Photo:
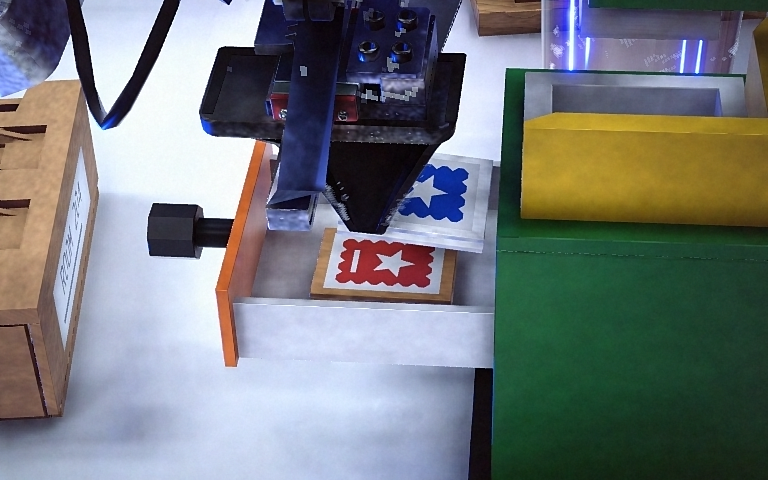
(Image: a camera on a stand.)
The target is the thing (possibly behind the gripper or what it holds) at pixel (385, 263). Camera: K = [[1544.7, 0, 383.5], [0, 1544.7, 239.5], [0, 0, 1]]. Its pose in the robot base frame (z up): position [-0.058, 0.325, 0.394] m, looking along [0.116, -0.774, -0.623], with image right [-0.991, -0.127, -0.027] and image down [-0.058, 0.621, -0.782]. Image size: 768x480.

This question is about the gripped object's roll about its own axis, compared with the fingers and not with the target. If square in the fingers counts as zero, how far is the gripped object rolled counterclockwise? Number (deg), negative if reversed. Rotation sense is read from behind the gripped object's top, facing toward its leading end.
-0.6
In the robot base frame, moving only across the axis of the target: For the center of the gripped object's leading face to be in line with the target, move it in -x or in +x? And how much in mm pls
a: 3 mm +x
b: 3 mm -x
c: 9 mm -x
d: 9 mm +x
d
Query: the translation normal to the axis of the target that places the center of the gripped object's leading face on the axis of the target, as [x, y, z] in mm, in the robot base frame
[9.2, 1.2, 0.0]
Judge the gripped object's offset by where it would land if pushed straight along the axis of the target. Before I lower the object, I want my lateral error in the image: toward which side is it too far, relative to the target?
The right.
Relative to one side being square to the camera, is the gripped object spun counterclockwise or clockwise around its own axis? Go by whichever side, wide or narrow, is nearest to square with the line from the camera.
clockwise
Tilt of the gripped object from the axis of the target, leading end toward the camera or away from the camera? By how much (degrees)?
away, 11.2°
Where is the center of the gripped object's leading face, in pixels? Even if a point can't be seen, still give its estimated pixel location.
(415, 203)
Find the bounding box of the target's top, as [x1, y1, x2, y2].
[308, 226, 460, 302]
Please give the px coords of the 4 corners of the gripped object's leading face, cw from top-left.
(352, 155), (491, 173), (482, 254), (336, 234)
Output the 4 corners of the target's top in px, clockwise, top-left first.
(325, 226), (460, 234), (450, 302), (308, 293)
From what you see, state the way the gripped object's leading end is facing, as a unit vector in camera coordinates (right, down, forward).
[-0.05, 0.65, 0.76]
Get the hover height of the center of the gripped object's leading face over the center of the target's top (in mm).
22 mm
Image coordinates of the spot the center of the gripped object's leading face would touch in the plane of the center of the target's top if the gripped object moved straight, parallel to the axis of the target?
(416, 262)
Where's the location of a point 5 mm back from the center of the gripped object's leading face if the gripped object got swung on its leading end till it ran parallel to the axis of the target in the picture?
(415, 189)
